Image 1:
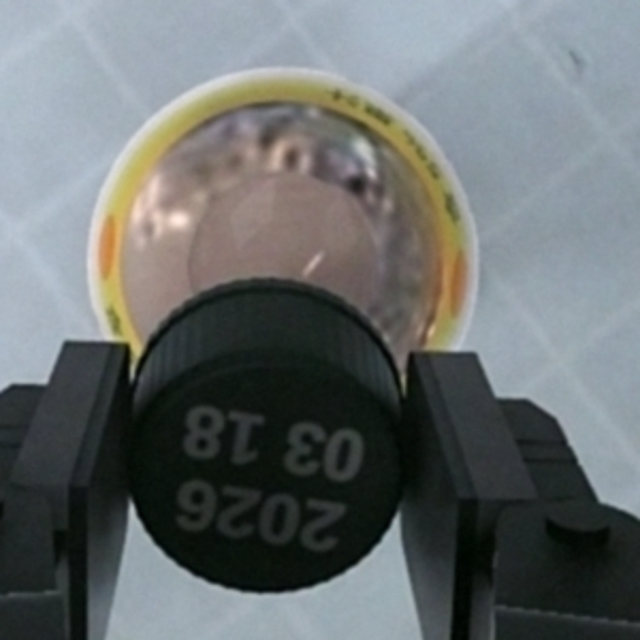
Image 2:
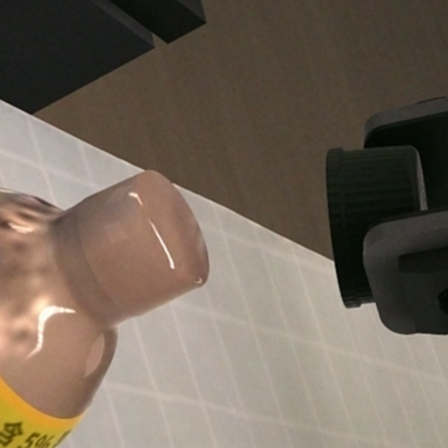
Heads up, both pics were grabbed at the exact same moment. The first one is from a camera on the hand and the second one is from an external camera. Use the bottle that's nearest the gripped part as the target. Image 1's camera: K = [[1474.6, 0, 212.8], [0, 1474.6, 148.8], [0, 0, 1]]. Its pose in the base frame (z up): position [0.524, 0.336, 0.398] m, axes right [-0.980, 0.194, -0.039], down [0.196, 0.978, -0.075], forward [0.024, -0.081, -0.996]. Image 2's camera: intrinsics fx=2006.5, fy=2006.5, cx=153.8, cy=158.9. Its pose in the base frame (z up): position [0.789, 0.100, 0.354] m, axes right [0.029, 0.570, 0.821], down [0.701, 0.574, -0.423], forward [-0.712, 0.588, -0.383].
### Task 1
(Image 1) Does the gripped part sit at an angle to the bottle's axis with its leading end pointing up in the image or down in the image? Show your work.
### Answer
Leading end at [266, 400]
10 mm back along its center line: [266, 446]
If it were straight, that would be at [266, 409]
The difference has a component of 37.8 px down in the image
At about 9.58 px/mm, that's 37.8 / 9.58 = 3.9 mm
Its rear end leans asin(3.9 / 10) = 23° that way, so its leading end points up in the image
Answer: Up
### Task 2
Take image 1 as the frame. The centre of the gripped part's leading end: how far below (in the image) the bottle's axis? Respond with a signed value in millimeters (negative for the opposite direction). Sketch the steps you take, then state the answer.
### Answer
Leading end at [266, 400], bottle at [282, 266]
Gap along the axis ≈ 27.8 mm
Pushed straight on, it lands at [267, 380]
Its miss has a component of 114.3 px down in the image
Scale that way ≈ 7.66 px/mm
Offset = 114.3 / 7.66 = 14.9 mm
Answer: 14.9
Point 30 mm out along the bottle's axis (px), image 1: [284, 267]
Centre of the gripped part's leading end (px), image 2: [337, 228]
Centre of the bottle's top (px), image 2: [173, 228]
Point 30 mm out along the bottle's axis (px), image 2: [305, 162]
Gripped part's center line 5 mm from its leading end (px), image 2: [363, 225]
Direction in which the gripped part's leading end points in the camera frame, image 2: [-0.98, 0.11, 0.18]
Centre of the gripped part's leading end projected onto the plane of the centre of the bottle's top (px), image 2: [215, 286]
